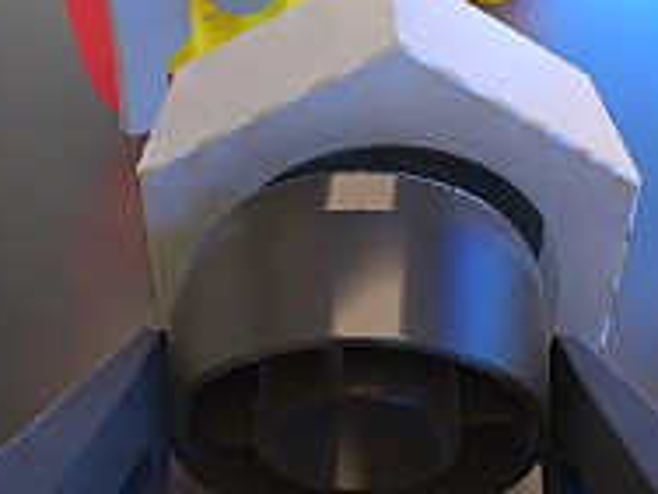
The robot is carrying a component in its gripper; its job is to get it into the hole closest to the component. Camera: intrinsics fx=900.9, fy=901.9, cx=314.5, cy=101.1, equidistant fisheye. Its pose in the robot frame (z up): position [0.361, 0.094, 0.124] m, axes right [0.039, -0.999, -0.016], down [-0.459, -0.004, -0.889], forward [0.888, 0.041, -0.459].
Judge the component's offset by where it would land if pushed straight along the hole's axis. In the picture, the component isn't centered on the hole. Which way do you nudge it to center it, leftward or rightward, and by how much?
Rightward, 4 mm
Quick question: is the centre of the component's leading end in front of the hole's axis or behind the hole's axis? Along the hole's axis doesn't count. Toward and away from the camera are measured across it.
in front
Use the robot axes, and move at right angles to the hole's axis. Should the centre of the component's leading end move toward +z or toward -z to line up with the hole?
-z
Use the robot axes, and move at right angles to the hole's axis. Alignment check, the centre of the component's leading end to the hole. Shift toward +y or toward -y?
-y
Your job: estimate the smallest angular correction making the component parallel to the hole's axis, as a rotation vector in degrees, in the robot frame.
[0, 11, 1]
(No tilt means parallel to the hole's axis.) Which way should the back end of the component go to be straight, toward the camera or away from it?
Toward the camera, by 11°.
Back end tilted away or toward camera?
away
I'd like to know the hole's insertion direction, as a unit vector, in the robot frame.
[1.00, 0.00, 0.00]
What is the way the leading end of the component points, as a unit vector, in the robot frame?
[0.98, -0.01, 0.19]
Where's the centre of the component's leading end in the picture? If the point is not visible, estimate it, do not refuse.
(359, 298)
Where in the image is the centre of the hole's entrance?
(385, 298)
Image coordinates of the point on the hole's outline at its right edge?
(560, 290)
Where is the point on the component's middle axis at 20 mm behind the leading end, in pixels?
(357, 429)
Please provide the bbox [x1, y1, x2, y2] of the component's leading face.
[182, 165, 538, 396]
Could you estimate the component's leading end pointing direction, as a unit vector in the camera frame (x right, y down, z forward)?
[0.04, -0.62, 0.78]
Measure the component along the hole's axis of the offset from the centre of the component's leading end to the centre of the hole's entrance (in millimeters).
5 mm
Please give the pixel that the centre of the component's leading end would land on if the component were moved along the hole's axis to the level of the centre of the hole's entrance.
(359, 274)
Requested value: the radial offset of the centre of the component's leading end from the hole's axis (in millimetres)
6 mm
